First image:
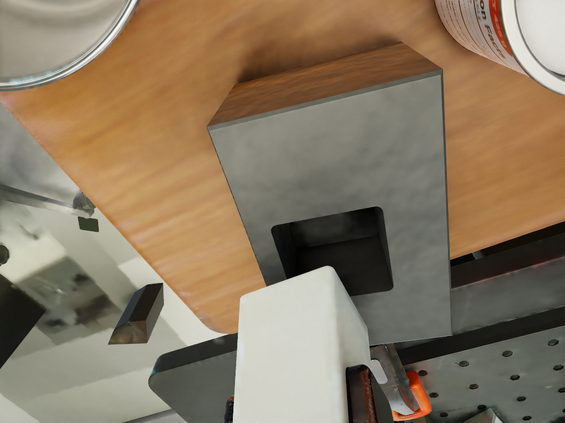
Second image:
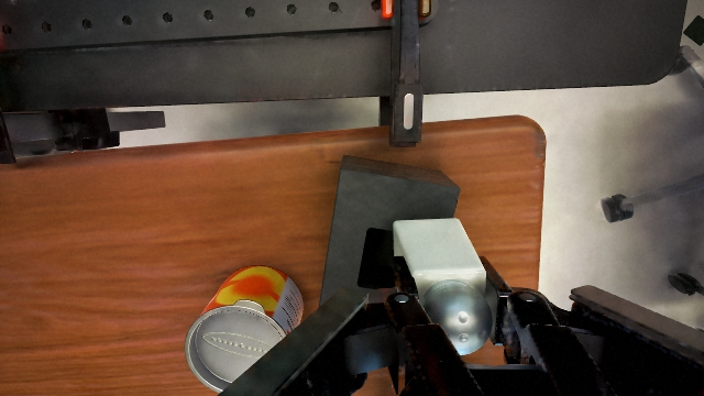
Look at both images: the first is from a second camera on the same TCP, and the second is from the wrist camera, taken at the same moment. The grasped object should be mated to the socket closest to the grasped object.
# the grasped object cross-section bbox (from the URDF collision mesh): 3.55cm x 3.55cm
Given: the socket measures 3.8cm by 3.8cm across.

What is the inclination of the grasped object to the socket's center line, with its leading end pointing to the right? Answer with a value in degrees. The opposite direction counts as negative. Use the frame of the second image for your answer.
1

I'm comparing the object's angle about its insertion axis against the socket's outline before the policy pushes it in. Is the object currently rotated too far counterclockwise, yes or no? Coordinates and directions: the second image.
Yes.

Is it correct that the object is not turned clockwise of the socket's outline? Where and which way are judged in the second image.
Yes

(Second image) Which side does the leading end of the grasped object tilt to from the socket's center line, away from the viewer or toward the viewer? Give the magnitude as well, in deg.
Away, 1 degree

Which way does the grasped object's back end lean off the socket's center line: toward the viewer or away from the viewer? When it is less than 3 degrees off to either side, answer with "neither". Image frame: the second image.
neither

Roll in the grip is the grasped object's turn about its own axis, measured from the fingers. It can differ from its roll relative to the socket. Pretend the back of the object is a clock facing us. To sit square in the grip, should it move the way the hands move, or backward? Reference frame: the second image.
It should move the way the hands move, 2°.

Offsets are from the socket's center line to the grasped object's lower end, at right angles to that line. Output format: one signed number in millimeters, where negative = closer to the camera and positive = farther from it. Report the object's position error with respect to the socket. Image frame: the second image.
-6.0

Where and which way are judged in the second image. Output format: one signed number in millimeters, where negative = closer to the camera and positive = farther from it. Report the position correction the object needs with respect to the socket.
6.0
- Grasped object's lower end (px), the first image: [305, 312]
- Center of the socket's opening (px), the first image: [334, 259]
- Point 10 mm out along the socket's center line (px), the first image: [336, 278]
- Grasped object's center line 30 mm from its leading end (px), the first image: [307, 389]
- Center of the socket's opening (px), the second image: [394, 262]
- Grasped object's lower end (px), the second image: [426, 249]
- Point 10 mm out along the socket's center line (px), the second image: [395, 270]
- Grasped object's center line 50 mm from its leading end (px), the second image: [445, 295]
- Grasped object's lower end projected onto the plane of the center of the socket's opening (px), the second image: [423, 243]
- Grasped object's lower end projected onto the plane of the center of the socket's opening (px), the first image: [305, 294]

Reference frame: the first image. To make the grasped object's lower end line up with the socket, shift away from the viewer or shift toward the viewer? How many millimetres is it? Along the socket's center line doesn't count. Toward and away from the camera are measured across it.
Toward, 16.6 mm

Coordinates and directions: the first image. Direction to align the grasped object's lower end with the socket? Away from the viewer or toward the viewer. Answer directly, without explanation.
Toward
